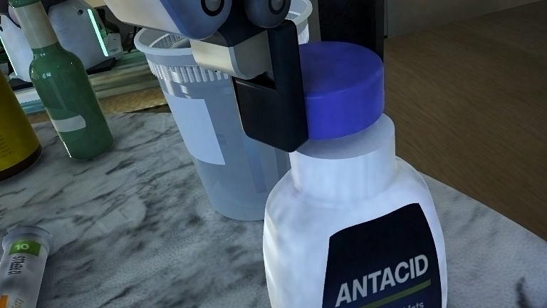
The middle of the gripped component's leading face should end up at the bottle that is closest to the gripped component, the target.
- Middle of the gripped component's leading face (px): (321, 106)
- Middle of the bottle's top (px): (338, 129)
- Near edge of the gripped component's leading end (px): (324, 141)
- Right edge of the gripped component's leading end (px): (383, 101)
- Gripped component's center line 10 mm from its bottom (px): (320, 79)
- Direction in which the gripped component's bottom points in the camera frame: [0.12, 0.80, 0.59]
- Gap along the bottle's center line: 7.1 mm
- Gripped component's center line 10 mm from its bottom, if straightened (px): (318, 78)
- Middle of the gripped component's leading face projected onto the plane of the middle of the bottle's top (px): (323, 125)
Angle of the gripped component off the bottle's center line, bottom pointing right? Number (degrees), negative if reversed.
-3
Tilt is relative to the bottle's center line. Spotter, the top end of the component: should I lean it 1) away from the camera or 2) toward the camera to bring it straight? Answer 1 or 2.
1
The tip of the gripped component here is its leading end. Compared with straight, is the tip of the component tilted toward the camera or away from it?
The tip is tilted 4° away from the camera.
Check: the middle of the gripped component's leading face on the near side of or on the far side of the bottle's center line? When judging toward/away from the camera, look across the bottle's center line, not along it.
Far side
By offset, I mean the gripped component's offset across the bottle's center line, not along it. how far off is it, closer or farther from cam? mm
farther, 3.8 mm
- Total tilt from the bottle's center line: 5°
